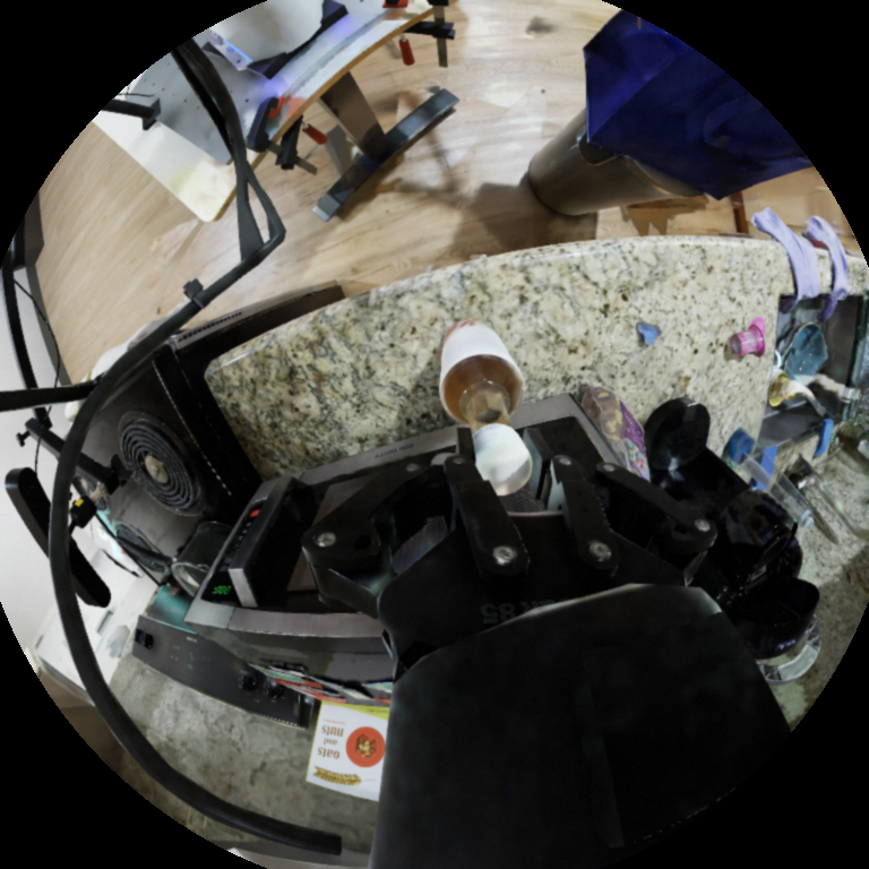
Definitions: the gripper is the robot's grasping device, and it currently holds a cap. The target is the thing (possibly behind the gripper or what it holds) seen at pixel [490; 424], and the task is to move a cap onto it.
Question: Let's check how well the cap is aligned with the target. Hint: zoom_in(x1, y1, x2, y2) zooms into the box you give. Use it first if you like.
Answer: zoom_in(410, 390, 530, 510)
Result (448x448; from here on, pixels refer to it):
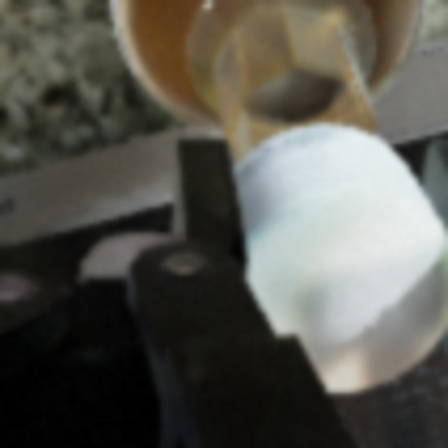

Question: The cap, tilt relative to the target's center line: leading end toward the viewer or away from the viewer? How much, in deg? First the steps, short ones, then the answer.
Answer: If it were straight, the cap would be seen about 35° from end-on
It's seen about 27° from end-on
Its back end leans 35 - 27 = 8° toward the viewer, so its leading end points away from the viewer
Answer: Away, 8°

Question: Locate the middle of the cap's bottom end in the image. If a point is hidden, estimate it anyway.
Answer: (319, 222)

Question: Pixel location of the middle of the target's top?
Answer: (300, 128)

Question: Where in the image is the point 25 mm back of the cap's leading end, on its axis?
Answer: (345, 307)

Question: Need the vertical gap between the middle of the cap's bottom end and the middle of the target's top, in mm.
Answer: 27.2 mm

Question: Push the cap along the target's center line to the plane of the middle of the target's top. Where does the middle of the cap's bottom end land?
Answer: (298, 129)

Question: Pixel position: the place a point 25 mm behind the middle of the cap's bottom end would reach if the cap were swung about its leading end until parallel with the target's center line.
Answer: (342, 332)
